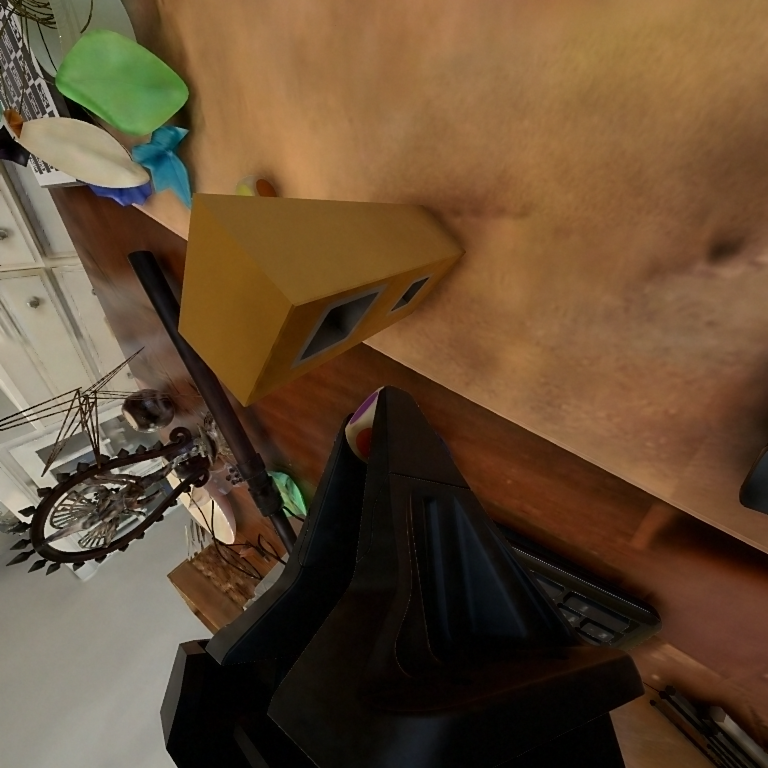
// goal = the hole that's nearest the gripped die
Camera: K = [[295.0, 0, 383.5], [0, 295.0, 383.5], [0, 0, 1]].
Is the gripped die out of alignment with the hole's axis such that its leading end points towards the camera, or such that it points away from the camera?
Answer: Towards
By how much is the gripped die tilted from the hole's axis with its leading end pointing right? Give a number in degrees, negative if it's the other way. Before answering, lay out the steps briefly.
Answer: Leading end at [363, 407]
10 mm back along its center line: [384, 425]
If it were straight, that would be at [382, 428]
The difference has a component of 3.2 px right
At about 2.8 px/mm, that's 3.2 / 2.8 = 1.1 mm
Its rear end leans asin(1.1 / 10) = 6° that way, so its leading end points left
Answer: -6
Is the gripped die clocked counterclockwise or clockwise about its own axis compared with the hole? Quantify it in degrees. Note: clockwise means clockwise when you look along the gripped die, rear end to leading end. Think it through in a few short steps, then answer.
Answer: Across its leading end, its midline runs from [347, 422] to [381, 391]
Matched to the hole, that would run from [349, 419] to [379, 394]
So it's rolled about 10° clockwise
Answer: Clockwise, 10°
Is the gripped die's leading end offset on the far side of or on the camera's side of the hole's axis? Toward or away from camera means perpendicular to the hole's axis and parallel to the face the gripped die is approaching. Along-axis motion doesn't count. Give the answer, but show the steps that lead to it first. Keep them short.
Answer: Leading end at [363, 407], hole at [339, 326]
Gap along the axis ≈ 26.5 mm
Pushed straight in, it lands at [314, 352]
Its miss has a component of 3.4 px away from the camera
Scale that way ≈ 0.79 px/mm
Offset = 3.4 / 0.79 = 4.3 mm
Answer: Far side
